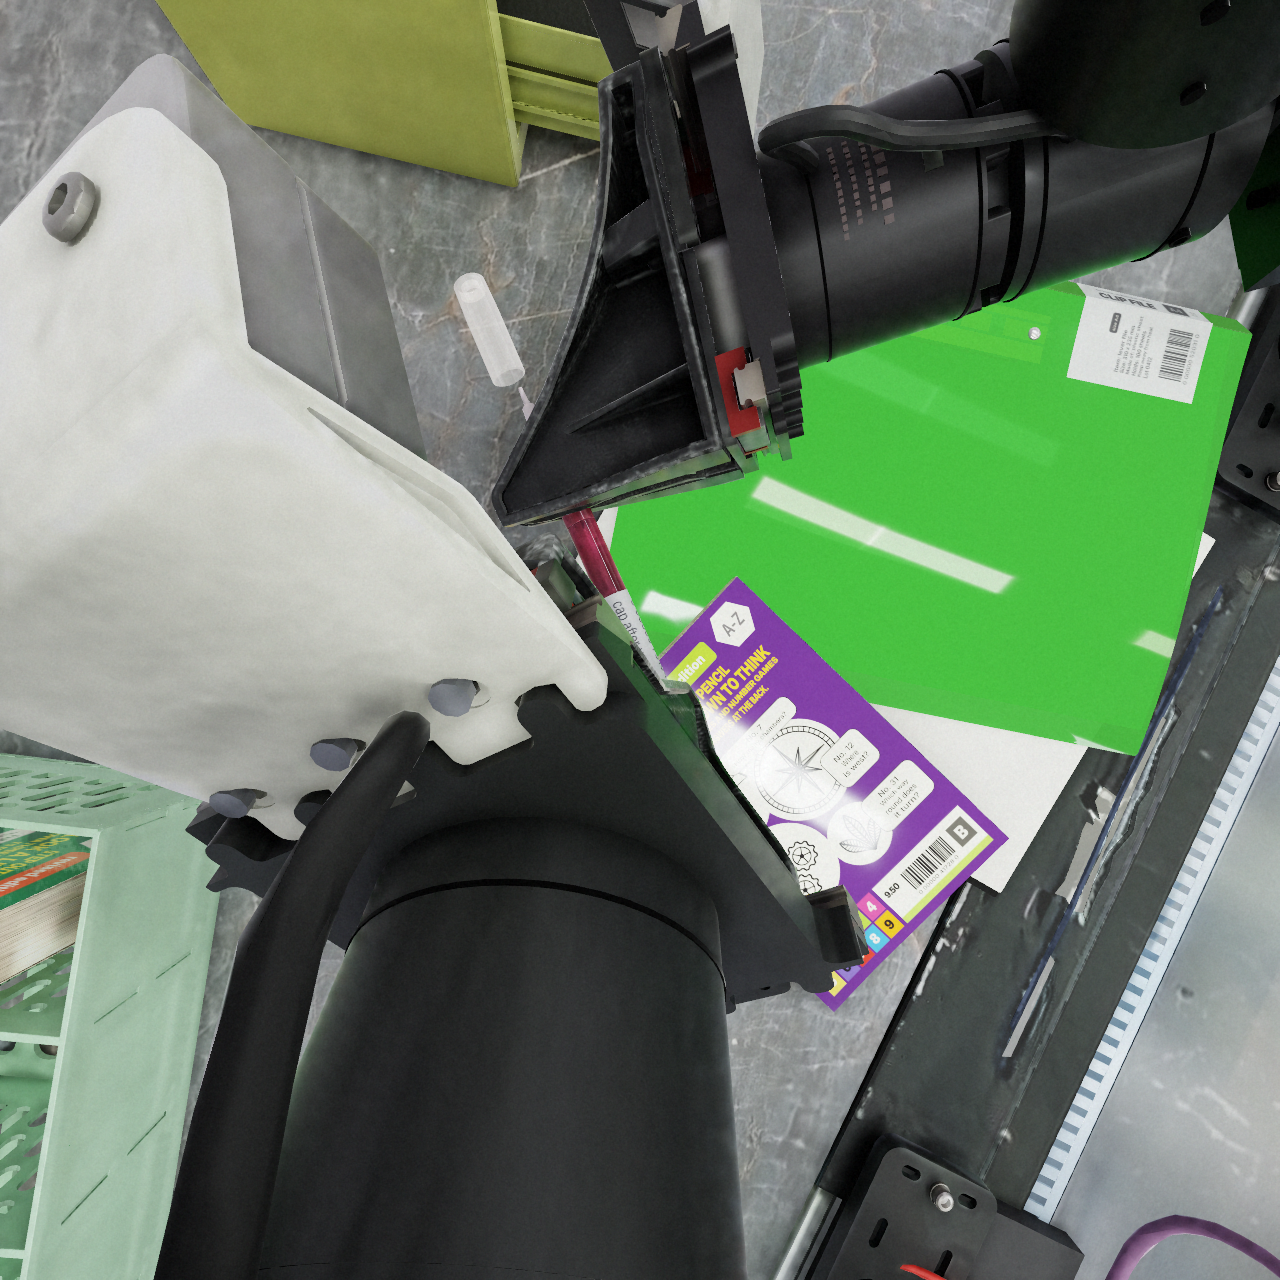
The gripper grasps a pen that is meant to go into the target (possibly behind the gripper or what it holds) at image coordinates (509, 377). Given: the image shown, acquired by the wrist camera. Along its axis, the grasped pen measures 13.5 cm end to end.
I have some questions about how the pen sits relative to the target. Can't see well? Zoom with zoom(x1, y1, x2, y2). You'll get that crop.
zoom(470, 340, 570, 440)
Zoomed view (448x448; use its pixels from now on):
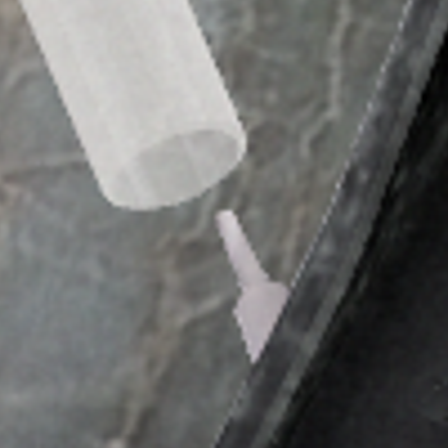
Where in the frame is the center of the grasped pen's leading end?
[223, 215]
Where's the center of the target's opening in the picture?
[176, 169]
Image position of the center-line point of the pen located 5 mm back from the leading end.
[251, 275]
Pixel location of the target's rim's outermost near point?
[162, 138]
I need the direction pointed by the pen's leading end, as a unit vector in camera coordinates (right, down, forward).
[-0.41, -0.91, 0.02]
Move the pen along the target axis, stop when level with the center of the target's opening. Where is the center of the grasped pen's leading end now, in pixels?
[202, 164]
